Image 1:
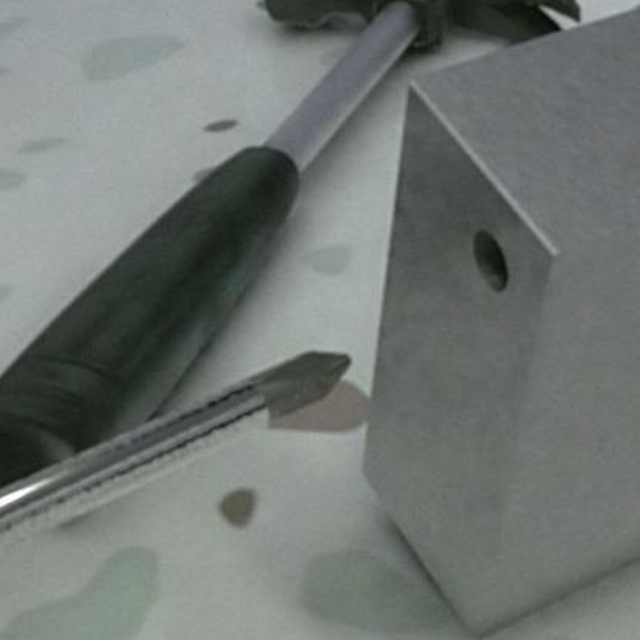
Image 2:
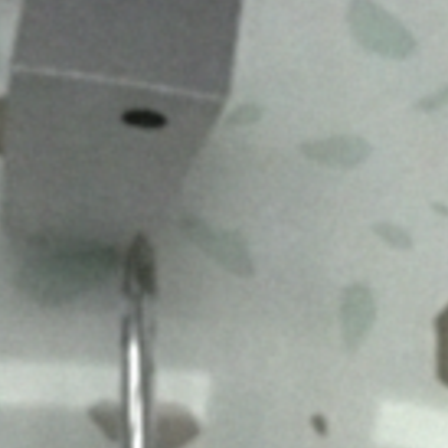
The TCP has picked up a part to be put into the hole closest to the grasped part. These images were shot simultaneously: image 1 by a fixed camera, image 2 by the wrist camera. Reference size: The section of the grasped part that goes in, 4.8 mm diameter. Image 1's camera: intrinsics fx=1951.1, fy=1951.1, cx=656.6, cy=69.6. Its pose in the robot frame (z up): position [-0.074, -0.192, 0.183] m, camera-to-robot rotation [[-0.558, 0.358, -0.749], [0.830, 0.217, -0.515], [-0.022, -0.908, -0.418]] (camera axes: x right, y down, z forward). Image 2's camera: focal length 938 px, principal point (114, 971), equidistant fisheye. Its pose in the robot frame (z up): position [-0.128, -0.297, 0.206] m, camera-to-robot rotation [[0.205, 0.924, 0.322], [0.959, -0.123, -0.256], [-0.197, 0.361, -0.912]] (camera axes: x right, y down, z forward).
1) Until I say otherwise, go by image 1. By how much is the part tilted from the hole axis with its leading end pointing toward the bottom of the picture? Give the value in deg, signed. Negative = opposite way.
-3
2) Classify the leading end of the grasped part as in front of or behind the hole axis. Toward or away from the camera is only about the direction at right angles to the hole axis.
Behind
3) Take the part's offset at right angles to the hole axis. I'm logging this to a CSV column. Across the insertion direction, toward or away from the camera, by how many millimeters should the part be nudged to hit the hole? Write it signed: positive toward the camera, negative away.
2
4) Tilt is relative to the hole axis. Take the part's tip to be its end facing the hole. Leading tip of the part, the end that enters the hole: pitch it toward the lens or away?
Toward the lens
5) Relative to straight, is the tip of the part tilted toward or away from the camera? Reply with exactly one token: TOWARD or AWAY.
AWAY
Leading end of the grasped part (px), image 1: (348, 359)
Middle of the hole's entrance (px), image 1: (490, 261)
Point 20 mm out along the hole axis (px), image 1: (310, 329)
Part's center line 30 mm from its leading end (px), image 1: (59, 493)
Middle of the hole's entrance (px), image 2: (143, 119)
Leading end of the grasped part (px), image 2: (140, 232)
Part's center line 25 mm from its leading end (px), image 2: (137, 397)
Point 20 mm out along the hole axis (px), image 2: (125, 241)
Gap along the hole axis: 0.017 m
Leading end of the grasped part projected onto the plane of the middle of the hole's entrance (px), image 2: (155, 133)
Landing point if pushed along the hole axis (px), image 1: (497, 301)
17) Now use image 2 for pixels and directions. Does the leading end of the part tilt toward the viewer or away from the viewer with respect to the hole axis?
Away
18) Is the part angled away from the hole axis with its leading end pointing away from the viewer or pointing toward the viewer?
Away
